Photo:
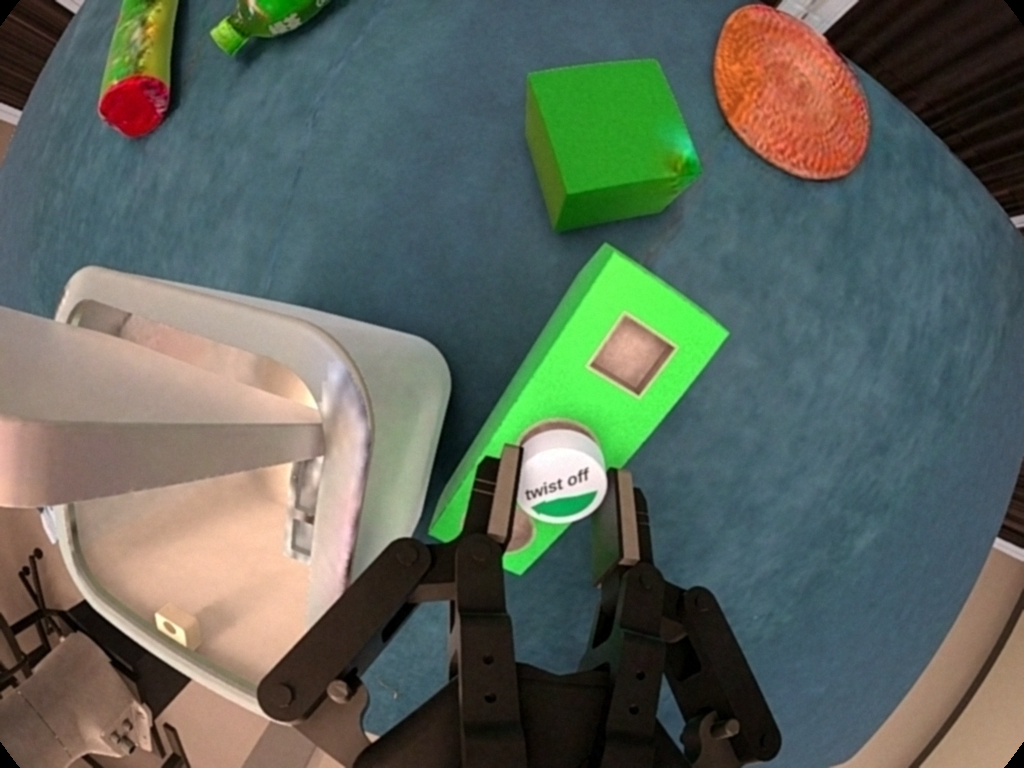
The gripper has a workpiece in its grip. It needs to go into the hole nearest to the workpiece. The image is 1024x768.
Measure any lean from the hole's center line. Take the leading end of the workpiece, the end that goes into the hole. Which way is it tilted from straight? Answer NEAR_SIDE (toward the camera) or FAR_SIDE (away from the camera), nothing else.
FAR_SIDE
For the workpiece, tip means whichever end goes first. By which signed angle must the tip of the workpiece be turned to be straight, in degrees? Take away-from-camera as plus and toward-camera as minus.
-2°
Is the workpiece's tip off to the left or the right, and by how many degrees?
The left, 3°
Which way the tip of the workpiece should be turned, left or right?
It should be turned to the right.
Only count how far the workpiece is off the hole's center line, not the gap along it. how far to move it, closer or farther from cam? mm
farther, 13 mm
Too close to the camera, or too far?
Too close.
